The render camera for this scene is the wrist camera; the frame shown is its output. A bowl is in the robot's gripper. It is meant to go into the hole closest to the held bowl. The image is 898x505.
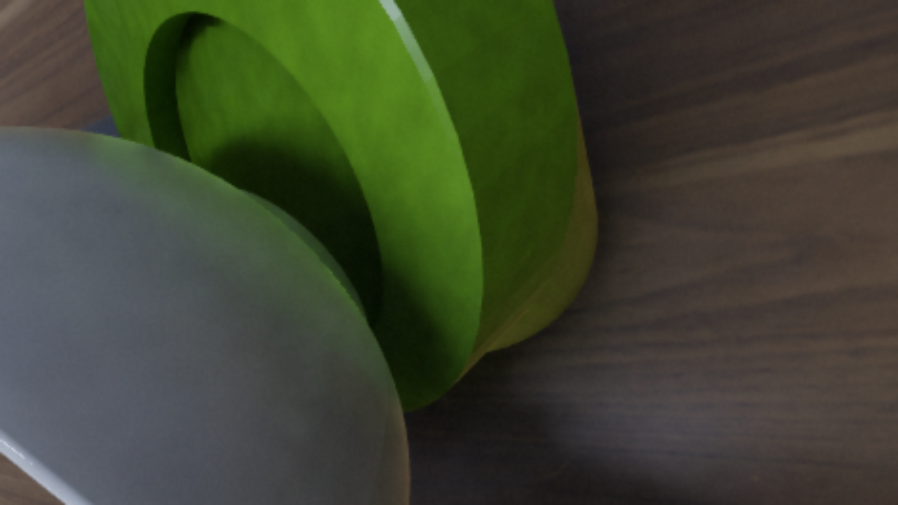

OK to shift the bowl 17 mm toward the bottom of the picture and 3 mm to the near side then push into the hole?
Not yet. That move goes the wrong way. Tilt the bowl's tail end 8° toward the top of the picture and 3° to the far side, pivoting on its leading end. Shift the bowl 17 mm toward the top of the picture and 3 mm to the near side. Then guide it straight in.

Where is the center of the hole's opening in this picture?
x=254, y=217

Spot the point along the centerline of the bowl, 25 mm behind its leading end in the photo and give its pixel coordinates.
x=213, y=355

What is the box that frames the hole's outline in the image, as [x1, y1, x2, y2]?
[143, 11, 382, 353]

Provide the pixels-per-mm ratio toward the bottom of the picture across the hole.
4.3

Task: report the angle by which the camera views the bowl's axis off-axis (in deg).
63

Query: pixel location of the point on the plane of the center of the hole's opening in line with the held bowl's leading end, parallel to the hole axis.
x=288, y=279

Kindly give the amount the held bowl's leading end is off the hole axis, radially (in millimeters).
18
